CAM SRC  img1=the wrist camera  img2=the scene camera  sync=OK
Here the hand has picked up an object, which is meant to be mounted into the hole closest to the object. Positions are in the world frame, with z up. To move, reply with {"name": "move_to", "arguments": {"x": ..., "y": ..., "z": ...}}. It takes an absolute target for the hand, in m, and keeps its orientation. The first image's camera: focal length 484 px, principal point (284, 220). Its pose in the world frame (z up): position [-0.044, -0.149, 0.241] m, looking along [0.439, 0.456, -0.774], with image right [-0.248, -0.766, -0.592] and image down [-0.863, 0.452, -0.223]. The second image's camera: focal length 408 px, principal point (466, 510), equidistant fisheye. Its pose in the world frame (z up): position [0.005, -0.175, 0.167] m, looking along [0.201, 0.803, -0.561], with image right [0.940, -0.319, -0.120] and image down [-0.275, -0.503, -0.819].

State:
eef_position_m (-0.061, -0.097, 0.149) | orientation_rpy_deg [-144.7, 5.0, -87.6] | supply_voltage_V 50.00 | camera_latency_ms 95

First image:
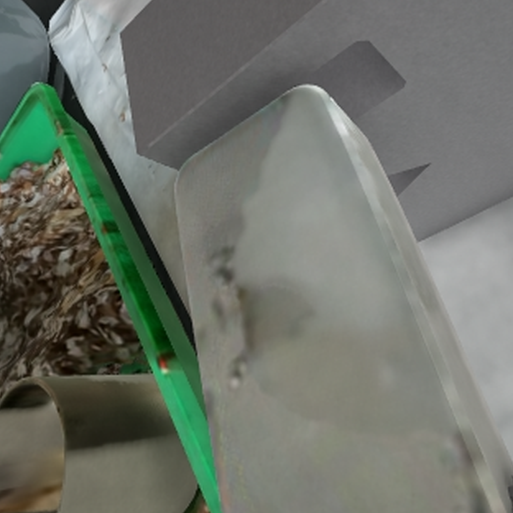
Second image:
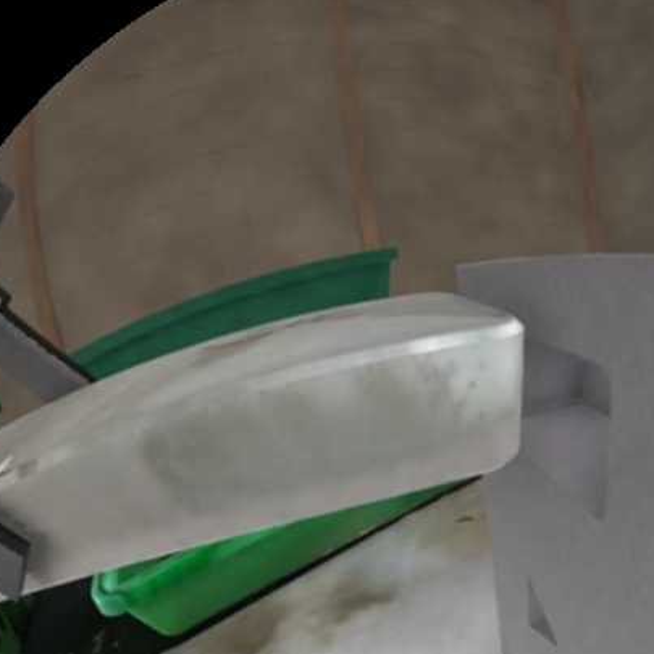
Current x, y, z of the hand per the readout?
(-0.061, -0.097, 0.149)
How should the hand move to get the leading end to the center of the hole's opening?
{"name": "move_to", "arguments": {"x": -0.056, "y": -0.109, "z": 0.142}}
